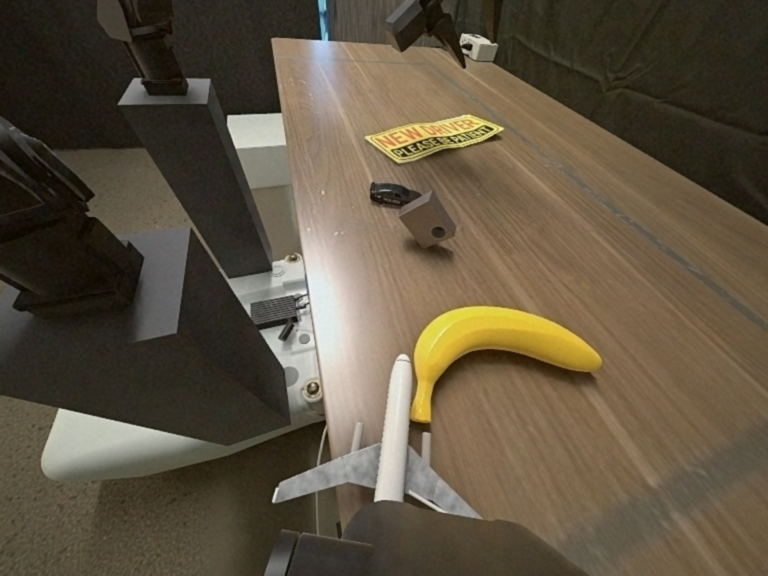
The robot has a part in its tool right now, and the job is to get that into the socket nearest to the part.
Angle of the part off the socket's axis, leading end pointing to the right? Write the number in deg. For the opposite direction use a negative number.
-10
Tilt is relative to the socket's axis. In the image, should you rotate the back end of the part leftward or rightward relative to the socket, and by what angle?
Leftward, 10°
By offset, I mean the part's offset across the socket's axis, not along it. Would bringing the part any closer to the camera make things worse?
Yes
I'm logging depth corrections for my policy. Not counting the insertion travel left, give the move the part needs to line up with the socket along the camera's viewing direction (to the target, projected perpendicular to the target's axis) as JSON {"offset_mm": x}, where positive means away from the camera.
{"offset_mm": 7.3}
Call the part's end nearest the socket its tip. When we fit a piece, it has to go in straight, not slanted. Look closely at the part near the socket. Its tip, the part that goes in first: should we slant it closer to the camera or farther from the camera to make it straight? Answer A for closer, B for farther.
B
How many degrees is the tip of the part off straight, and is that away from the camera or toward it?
4°, toward the camera
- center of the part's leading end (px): x=403, y=354
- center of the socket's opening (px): x=438, y=232
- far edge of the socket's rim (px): x=436, y=238
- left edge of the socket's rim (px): x=431, y=230
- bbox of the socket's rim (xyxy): [431, 226, 445, 238]
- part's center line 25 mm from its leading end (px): x=400, y=390
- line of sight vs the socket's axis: 39°
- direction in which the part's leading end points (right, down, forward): [0.14, -0.82, 0.55]
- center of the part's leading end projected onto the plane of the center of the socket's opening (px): x=439, y=227
